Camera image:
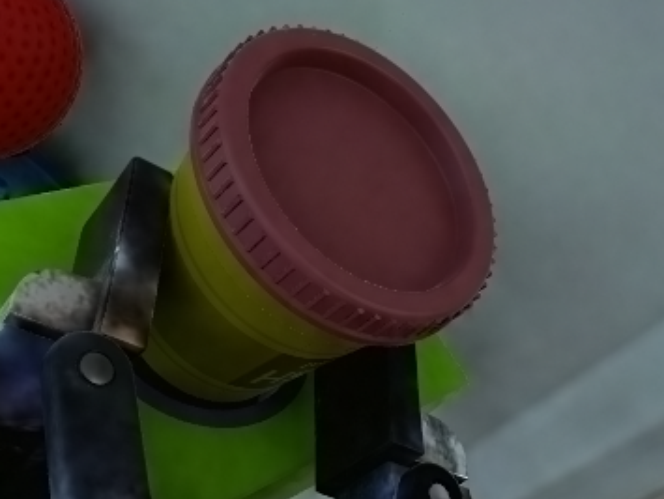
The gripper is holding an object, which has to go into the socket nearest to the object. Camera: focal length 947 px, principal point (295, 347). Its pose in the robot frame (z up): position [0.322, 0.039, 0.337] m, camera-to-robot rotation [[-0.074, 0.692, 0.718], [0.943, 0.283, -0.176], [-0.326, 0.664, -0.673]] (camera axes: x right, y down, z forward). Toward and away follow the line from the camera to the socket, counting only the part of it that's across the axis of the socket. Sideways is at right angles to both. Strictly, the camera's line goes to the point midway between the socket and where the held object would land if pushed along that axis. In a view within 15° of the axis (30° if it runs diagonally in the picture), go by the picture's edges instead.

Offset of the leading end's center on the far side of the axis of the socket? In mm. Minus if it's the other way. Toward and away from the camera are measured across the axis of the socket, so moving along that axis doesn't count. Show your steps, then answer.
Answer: Leading end at (208, 312), socket at (199, 310)
Gap along the axis ≈ 2.9 mm
Pushed straight in, it lands at (201, 320)
Its miss has a component of 6.7 px nearer to the camera
Scale that way ≈ 3.94 px/mm
Offset = 6.7 / 3.94 = 1.7 mm
Final answer: -1.7
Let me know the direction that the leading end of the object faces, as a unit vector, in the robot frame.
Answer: [0.85, -0.53, -0.06]
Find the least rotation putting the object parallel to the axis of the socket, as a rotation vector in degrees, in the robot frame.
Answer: [-1, -3, 5]
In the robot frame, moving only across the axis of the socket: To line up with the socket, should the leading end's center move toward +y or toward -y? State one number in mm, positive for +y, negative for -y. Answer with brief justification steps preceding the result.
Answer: Move to the right ≈ -1.6 mm, along [0.45, 0.89, 0.10]
Move further from the camera ≈ 1.7 mm, along [0.04, 0.09, -1.00]
y: -1.6 × 0.89 + 1.7 × 0.09 = -1.3 mm
Final answer: -1.3
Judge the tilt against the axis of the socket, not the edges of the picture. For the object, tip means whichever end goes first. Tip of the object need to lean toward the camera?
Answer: Yes
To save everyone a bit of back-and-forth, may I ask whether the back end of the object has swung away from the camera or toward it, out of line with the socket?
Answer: Toward
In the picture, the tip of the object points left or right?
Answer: left
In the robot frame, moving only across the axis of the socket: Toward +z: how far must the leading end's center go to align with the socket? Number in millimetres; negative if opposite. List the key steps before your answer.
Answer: Move to the right ≈ -1.6 mm, along [0.45, 0.89, 0.10]
Move further from the camera ≈ 1.7 mm, along [0.04, 0.09, -1.00]
z: -1.6 × 0.1 + 1.7 × -1.0 = -1.9 mm
Final answer: -1.9
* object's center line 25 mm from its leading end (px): (278, 248)
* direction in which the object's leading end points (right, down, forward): [-0.54, 0.40, 0.74]
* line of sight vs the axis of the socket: 42°
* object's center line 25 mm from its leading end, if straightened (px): (270, 235)
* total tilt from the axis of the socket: 6°
